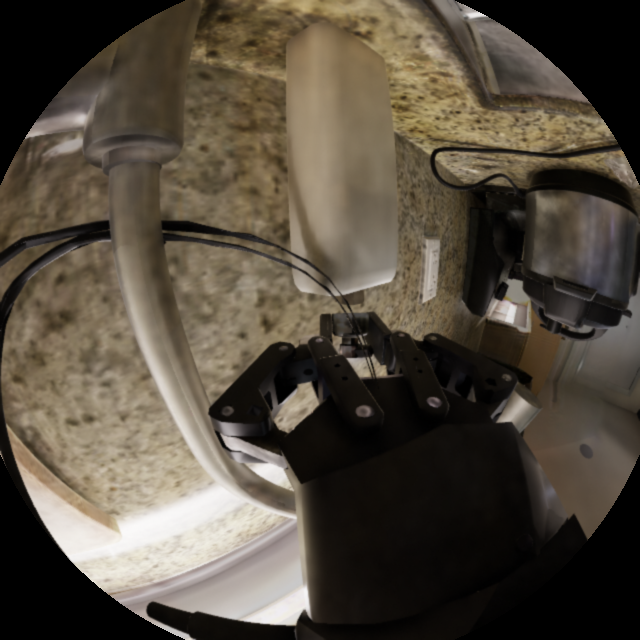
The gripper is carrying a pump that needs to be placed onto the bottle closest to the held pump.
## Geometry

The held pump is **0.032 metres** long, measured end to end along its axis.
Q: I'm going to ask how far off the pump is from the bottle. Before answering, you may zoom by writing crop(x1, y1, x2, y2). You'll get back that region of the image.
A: crop(290, 290, 400, 400)
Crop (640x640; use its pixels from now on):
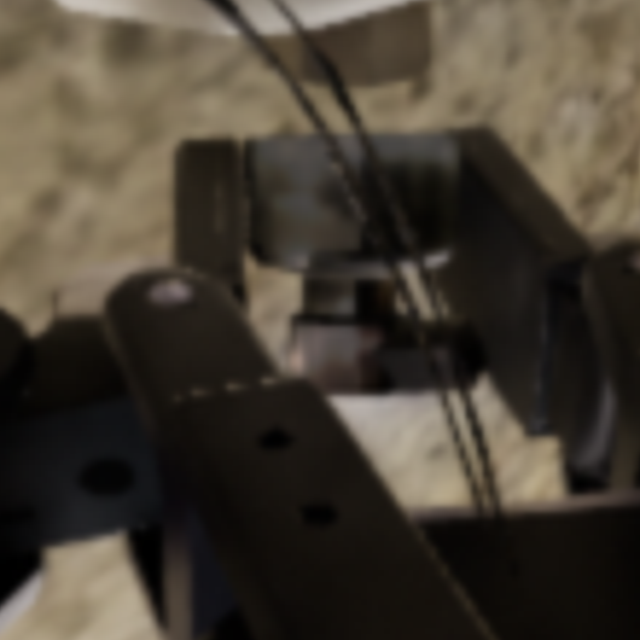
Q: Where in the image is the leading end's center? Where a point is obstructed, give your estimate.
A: x=350, y=129
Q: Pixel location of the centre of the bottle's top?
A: x=348, y=61
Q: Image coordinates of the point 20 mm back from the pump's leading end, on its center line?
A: x=348, y=299
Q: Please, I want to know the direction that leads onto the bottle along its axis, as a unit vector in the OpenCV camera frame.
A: [-0.03, -0.93, -0.37]
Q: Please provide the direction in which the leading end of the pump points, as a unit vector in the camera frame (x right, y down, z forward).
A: [0.00, -1.00, -0.06]
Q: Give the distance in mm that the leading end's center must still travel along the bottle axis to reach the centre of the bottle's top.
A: 8.2 mm
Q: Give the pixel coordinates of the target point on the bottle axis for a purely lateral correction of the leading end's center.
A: x=347, y=128
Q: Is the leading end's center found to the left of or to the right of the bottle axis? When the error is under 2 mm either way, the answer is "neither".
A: neither
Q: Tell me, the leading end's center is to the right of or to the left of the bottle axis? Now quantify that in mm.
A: 0.3 mm right
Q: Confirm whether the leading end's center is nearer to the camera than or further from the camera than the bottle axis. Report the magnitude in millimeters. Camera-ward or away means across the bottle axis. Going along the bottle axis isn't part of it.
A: Unclear from this view: probably between 6.0 mm nearer and 4.0 mm further. I'd look again from closer, or from another side.
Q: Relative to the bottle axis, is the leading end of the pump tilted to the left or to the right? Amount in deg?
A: 1° left
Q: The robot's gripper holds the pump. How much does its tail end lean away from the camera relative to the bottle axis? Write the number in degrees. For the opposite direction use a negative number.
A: -18
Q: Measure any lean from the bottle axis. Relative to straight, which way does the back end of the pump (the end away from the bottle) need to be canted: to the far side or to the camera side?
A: Far side
